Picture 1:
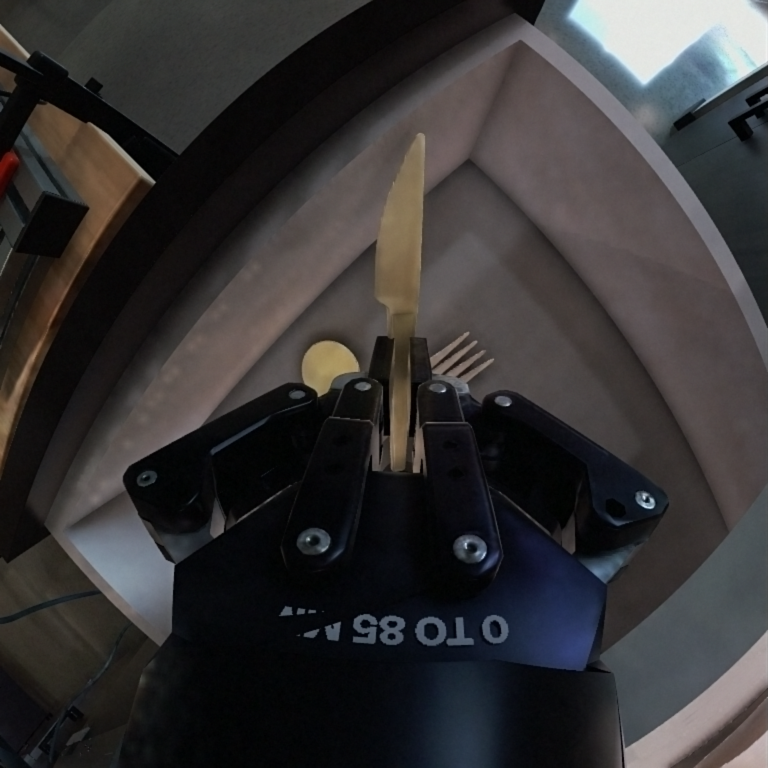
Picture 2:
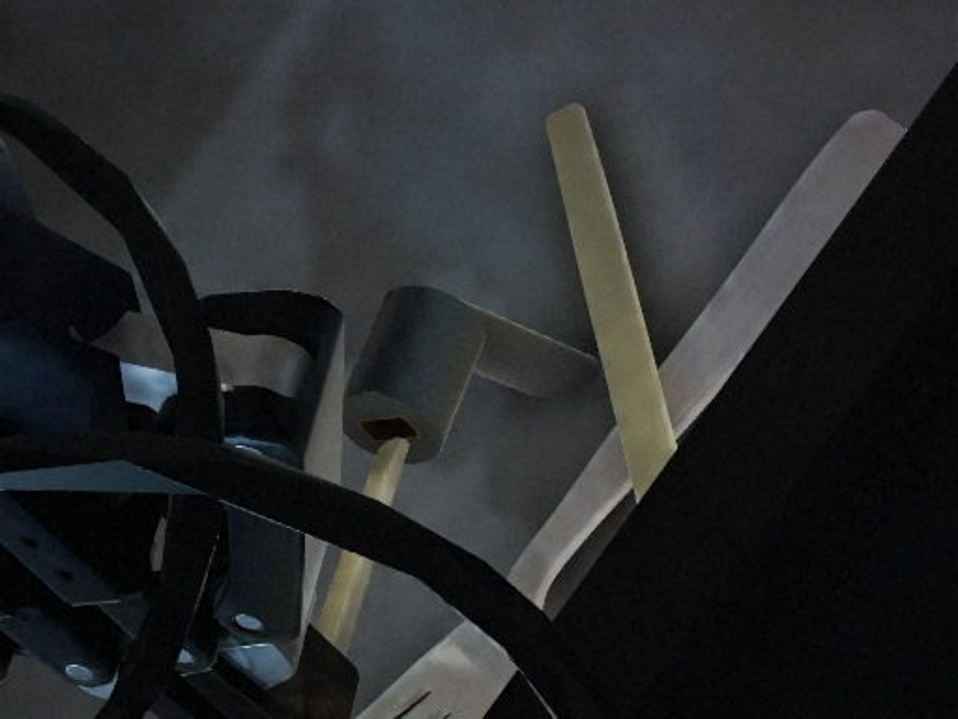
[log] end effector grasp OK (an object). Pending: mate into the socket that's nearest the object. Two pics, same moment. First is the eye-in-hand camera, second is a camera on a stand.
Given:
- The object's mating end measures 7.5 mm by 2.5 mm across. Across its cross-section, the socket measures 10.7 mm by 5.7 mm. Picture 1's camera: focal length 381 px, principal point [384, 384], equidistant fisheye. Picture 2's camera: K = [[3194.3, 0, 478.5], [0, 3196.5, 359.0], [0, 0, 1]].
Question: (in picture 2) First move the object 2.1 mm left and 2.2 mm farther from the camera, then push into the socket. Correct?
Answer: No. Tilt the object's tail end 3° left and 3° farther from the camera, pivoting on its leading end. Twist it 18° clockwise, as seen from its tail end. Then make that move, and guide it straight in.
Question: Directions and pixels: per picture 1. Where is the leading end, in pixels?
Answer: [397, 469]
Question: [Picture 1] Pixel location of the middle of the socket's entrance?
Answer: [403, 475]
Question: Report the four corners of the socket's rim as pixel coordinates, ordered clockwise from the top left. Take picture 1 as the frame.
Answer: [393, 469], [413, 472], [413, 480], [392, 478]
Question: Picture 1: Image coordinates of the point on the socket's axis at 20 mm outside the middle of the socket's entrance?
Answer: [407, 447]
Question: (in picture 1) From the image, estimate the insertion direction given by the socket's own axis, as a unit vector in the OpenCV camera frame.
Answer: [-0.08, 0.82, 0.57]
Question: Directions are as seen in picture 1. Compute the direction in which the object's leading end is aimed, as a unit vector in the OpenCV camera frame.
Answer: [0.00, 0.83, 0.56]
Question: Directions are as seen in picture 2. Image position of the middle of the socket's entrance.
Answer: [388, 429]
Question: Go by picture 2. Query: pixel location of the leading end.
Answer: [395, 442]
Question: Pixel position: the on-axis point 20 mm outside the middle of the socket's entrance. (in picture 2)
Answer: [353, 514]
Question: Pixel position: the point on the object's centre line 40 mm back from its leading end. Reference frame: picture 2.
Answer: [336, 617]
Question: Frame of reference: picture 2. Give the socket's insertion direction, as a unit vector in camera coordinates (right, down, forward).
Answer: [0.31, -0.76, 0.57]
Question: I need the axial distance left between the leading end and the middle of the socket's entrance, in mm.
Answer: 3.6 mm
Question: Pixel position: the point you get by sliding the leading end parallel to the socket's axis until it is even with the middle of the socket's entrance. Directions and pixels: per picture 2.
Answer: [401, 427]
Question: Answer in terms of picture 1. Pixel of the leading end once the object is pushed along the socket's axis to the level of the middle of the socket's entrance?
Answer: [397, 474]
